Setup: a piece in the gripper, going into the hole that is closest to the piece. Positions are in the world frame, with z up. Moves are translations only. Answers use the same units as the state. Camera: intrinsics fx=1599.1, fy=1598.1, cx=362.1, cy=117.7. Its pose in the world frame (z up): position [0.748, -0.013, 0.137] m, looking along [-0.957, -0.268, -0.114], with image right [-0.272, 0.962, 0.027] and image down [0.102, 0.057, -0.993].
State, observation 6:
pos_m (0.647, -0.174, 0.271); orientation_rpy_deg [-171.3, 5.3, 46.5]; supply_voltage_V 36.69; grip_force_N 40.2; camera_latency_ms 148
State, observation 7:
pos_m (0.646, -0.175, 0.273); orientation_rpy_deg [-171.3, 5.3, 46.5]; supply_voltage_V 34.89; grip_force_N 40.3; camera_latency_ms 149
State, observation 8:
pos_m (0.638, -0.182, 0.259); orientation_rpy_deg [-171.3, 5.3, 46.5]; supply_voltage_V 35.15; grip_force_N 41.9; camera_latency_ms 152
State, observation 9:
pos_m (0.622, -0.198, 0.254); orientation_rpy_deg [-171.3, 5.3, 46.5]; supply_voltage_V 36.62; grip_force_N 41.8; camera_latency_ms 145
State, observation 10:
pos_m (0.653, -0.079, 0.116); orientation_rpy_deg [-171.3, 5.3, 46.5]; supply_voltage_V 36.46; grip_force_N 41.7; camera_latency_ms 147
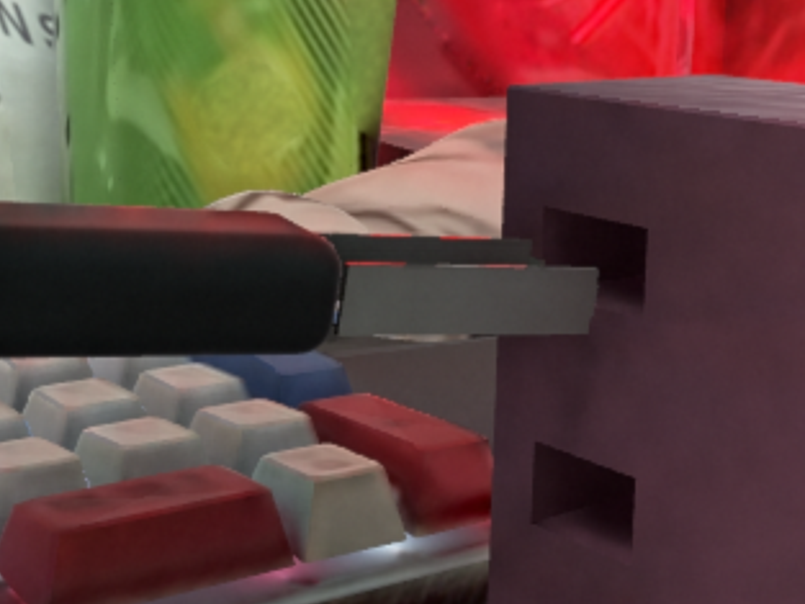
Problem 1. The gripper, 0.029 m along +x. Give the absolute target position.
(0.682, -0.079, 0.116)
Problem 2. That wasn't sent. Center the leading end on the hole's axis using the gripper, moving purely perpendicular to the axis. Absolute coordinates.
(0.654, -0.078, 0.118)
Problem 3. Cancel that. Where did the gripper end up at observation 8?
(0.638, -0.182, 0.259)
